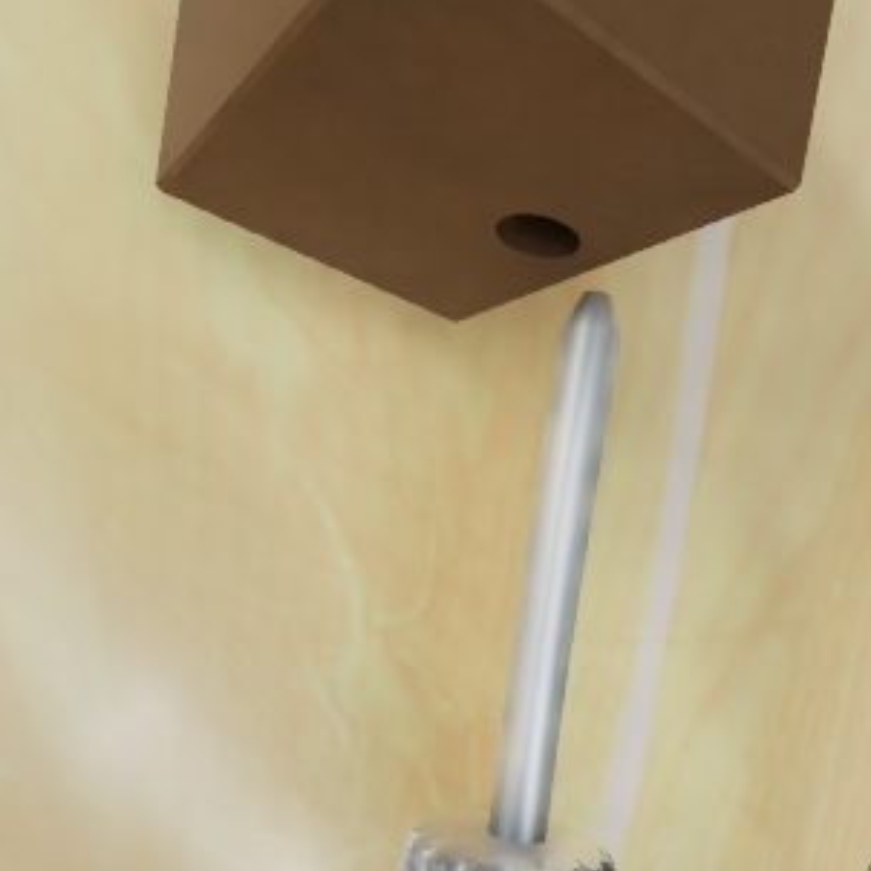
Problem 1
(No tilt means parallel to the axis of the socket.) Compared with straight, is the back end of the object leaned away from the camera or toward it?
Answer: Away from the camera

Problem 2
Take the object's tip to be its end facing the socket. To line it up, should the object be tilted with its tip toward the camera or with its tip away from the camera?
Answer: Tilt it 4.0° with its tip away from the camera.

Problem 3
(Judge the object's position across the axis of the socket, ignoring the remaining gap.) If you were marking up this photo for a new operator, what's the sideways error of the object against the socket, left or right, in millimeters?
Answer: Right, 7.0 mm

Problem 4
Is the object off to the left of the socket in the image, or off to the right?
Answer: It's off to the right.

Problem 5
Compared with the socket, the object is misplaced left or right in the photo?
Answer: Right
